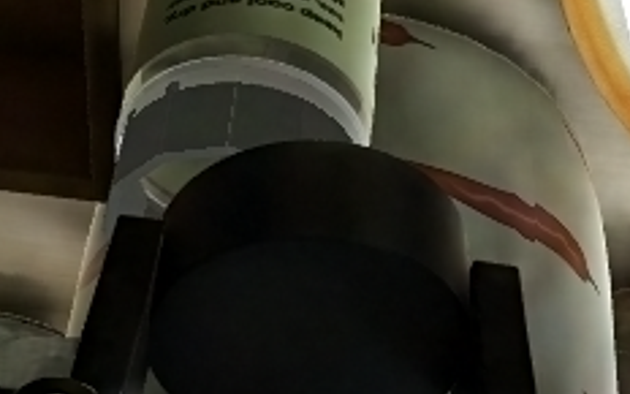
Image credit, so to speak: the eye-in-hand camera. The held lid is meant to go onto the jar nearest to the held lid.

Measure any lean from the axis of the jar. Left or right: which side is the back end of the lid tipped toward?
Right
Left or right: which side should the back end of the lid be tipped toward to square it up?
Left
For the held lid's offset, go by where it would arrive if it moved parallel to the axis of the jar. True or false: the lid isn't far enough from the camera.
True
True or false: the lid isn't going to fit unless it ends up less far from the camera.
False
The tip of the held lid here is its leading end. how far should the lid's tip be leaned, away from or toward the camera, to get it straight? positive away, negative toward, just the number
-3°
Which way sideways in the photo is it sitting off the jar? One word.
right
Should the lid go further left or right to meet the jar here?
left
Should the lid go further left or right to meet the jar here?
left
